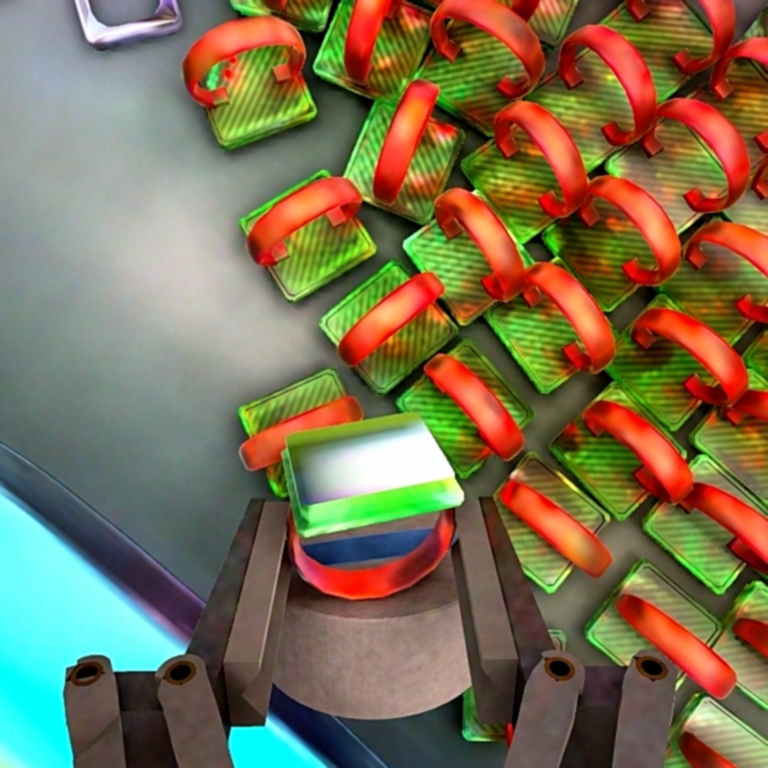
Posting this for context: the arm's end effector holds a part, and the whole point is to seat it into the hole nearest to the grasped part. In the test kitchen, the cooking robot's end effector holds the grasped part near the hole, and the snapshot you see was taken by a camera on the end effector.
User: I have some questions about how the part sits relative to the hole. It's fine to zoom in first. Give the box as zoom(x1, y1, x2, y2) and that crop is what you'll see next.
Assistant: zoom(100, 340, 520, 760)
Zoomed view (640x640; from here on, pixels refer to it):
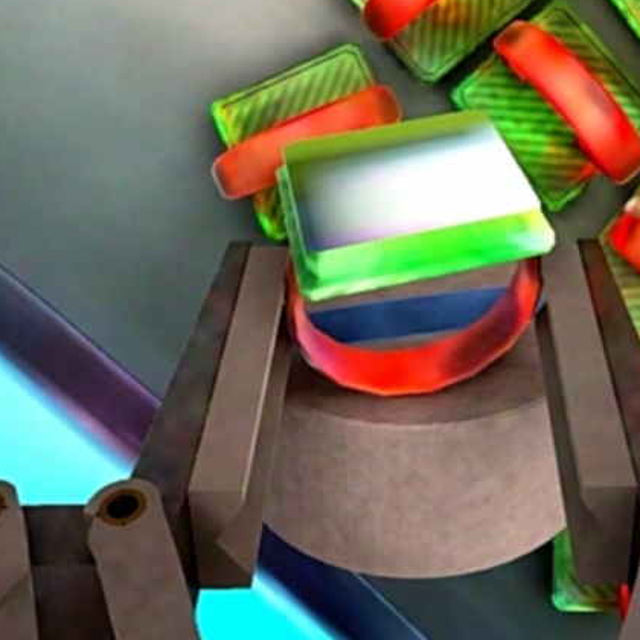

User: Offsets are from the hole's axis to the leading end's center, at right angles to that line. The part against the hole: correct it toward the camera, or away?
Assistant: away

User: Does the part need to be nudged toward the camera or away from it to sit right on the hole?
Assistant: Away from it

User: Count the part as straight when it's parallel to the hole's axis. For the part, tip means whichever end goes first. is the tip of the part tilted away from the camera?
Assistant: yes

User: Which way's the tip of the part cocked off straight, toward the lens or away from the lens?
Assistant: Away

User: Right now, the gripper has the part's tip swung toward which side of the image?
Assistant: Right

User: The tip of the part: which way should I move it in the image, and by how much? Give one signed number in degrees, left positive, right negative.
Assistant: 4°
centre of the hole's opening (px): [417, 315]
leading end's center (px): [423, 376]
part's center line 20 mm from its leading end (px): [415, 296]
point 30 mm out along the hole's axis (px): [415, 191]
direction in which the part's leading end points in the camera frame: [0.07, 0.90, 0.44]
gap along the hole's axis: 1.1 mm
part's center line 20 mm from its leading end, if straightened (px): [422, 286]
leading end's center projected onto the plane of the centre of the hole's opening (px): [423, 380]
